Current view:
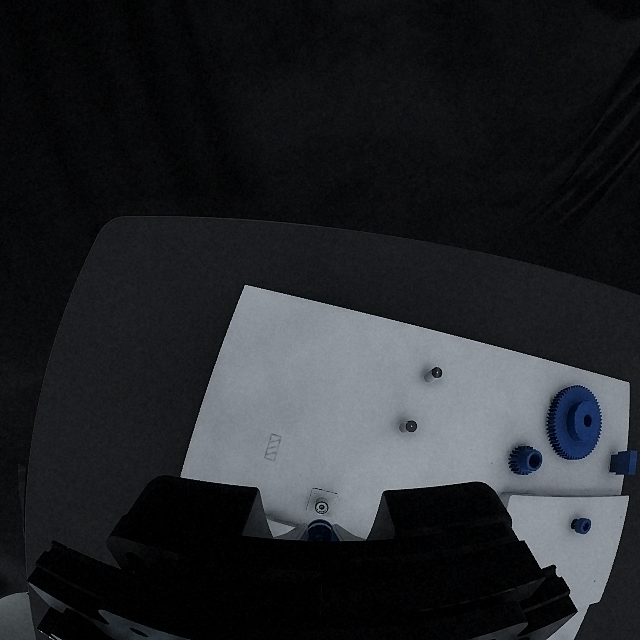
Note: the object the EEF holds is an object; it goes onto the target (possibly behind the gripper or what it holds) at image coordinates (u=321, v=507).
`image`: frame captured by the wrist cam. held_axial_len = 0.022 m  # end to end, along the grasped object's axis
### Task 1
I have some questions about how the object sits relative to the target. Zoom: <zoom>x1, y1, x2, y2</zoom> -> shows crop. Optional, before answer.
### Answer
<zoom>260, 460, 360, 560</zoom>
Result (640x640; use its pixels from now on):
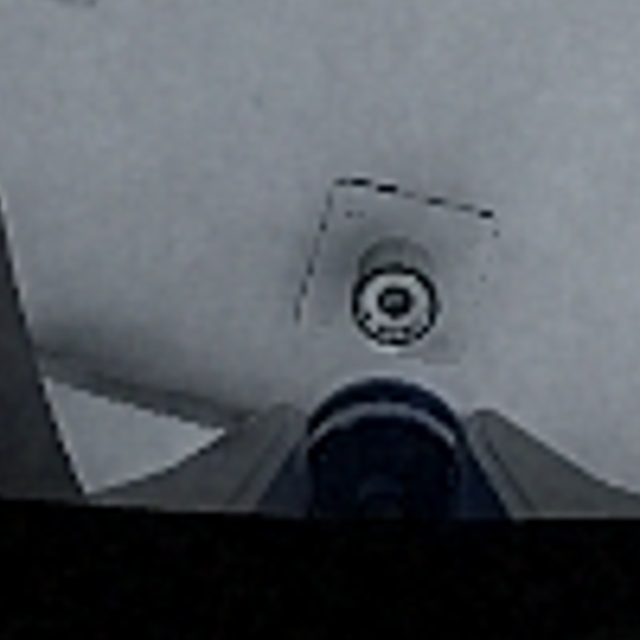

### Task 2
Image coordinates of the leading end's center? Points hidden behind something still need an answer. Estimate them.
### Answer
x=383, y=457

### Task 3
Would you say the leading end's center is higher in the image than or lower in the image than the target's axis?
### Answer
Lower

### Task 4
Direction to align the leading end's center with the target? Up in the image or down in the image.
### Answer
Up

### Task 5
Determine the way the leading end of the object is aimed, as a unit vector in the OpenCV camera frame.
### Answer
[0.00, 0.45, 0.90]

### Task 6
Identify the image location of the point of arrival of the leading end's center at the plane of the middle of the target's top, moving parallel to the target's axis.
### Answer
x=388, y=363

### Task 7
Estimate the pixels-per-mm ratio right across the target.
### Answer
10.4

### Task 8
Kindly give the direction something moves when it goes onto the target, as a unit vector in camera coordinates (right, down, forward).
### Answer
[0.02, 0.36, 0.93]

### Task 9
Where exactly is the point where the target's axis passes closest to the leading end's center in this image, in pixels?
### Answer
x=391, y=390

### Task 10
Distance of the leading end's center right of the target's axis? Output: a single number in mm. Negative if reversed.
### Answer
-0.6

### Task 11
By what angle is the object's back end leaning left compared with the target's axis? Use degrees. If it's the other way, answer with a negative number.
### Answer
-1

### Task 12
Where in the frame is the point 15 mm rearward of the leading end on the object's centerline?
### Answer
x=382, y=495

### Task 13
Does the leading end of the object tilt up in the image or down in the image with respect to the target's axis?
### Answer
Down

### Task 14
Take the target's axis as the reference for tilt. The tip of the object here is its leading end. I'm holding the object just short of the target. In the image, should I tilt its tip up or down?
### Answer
Up

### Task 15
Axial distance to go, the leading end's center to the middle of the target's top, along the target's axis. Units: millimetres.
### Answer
Can't tell exactly from nearly end-on: probably 29 to 51 mm. A side view would help.

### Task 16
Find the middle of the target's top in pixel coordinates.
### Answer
x=395, y=306

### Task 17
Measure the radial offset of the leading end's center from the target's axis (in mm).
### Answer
6.1
